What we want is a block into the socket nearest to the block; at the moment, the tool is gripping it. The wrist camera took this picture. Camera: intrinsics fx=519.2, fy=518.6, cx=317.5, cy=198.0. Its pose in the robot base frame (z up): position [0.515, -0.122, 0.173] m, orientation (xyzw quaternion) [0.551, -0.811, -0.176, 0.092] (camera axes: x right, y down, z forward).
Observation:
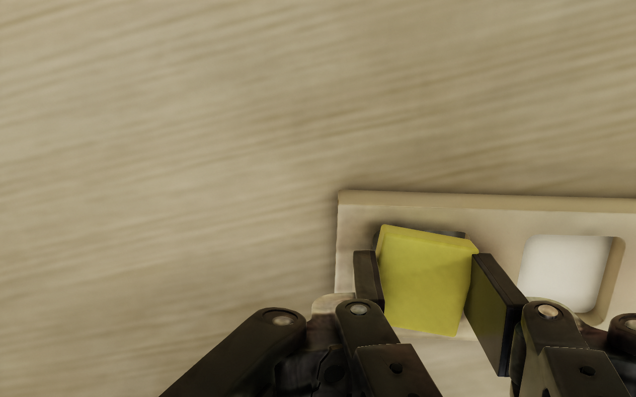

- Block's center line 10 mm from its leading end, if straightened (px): (419, 290)
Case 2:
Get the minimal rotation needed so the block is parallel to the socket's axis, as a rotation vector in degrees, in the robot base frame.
[-5, -8, 0]
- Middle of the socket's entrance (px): (417, 276)
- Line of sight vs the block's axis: 24°
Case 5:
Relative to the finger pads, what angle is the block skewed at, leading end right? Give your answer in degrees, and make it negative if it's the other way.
0
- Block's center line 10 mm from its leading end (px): (421, 286)
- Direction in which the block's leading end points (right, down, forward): [0.01, -0.24, 0.97]
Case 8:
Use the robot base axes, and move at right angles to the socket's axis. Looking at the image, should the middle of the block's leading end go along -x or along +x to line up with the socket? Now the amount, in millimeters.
-x, 4.9 mm
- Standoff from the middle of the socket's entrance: 6.0 mm
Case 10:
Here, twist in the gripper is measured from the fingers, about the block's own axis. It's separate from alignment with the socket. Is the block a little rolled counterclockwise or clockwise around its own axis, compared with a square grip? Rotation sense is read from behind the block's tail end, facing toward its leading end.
Clockwise
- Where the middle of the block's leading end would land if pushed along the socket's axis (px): (413, 265)
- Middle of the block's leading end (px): (415, 274)
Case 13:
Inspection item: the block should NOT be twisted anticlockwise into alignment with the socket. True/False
False
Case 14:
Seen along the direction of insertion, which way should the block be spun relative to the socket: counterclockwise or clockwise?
It should be spun counterclockwise.
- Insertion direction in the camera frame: [0.04, -0.39, 0.92]
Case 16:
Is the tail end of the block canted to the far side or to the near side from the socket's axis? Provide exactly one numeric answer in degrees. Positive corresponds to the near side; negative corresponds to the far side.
8
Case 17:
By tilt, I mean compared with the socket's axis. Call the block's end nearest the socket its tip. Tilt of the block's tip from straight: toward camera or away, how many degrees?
Away, 8°
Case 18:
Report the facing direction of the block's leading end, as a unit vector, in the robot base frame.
[-0.13, 0.09, -0.99]
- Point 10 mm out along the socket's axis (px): (421, 292)
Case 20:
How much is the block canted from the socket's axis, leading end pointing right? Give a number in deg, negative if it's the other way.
-4
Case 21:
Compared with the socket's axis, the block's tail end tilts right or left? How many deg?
Right, 4°
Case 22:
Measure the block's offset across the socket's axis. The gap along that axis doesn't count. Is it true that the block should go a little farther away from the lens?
Yes
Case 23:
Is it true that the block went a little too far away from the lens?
No
